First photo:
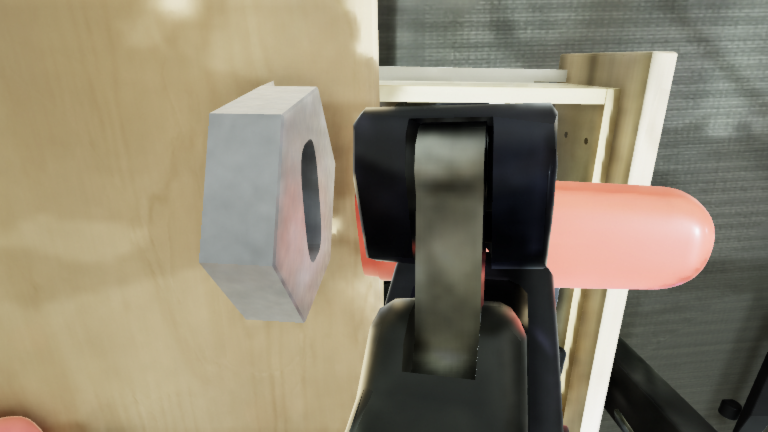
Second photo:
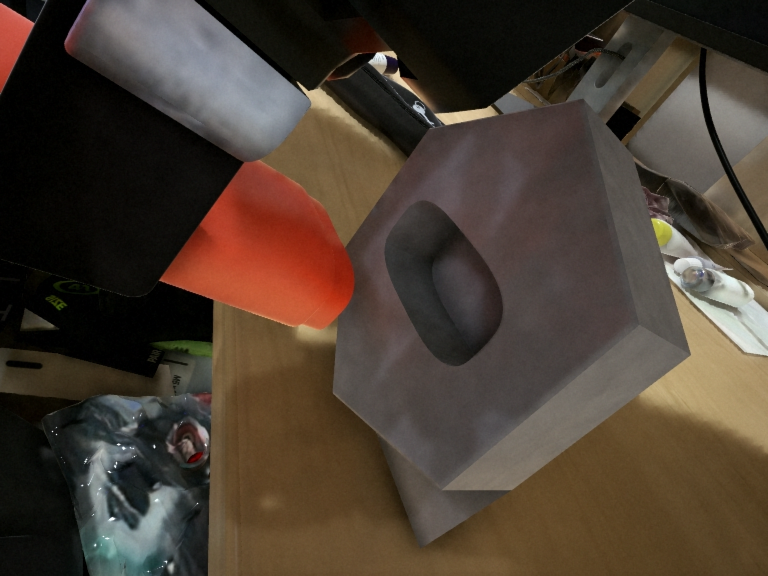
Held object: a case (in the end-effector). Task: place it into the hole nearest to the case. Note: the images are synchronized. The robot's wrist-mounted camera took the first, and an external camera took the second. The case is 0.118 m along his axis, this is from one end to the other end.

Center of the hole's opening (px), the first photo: (312, 202)
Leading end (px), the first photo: (364, 228)
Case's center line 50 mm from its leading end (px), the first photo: (495, 233)
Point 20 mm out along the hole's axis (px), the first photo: (369, 204)
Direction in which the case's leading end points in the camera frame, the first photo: [-0.97, -0.03, 0.25]
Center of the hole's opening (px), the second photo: (432, 272)
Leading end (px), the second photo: (313, 257)
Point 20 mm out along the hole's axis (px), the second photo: (356, 239)
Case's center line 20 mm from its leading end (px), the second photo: (237, 220)
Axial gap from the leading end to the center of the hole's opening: 15.5 mm
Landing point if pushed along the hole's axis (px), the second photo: (365, 277)
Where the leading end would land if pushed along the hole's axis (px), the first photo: (325, 227)
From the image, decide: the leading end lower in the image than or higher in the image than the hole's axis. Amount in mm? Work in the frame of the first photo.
Lower, 8.8 mm
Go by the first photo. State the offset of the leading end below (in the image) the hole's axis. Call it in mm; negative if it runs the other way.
+8.8
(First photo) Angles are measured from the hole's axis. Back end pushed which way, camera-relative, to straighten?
Away from the camera.
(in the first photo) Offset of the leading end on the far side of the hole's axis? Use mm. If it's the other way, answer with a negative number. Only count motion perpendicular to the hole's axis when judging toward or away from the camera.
+23.0
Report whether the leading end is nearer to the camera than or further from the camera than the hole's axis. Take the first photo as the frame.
Further
